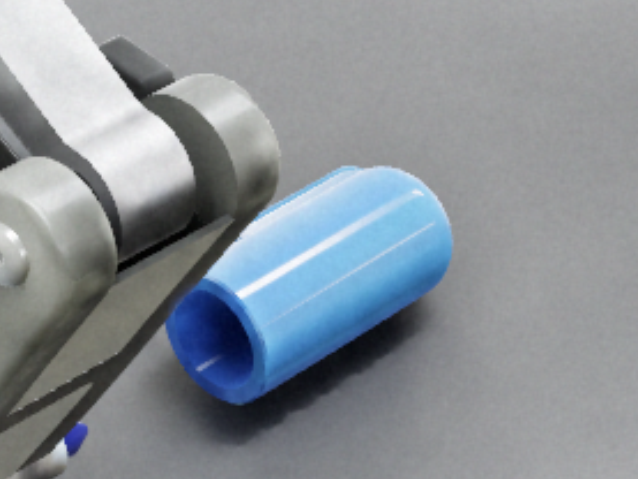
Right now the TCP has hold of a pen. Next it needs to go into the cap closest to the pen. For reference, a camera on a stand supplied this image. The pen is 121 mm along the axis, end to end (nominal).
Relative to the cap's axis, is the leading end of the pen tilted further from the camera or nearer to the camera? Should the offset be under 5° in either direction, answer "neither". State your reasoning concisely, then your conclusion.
Leading end at (85, 428)
10 mm back along its center line: (22, 458)
If it were straight, that would be at (23, 465)
The difference has a component of 3.0 px nearer to the camera
At about 4.7 px/mm, that's 3.0 / 4.7 = 0.6 mm
Its tail end leans asin(0.6 / 10) = 3° that way, so its leading end points further from the camera
Answer: neither

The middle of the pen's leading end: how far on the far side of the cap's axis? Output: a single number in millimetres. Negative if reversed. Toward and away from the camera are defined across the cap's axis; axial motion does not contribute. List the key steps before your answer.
Leading end at (85, 428), cap at (213, 339)
Gap along the axis ≈ 25.5 mm
Pushed straight in, it lands at (237, 337)
Its miss has a component of 21.1 px nearer to the camera
Scale that way ≈ 4.91 px/mm
Offset = 21.1 / 4.91 = 4.3 mm
Answer: -4.3

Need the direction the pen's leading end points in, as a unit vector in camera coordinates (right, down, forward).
[0.74, -0.33, 0.59]

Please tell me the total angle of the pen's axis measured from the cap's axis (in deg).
6°
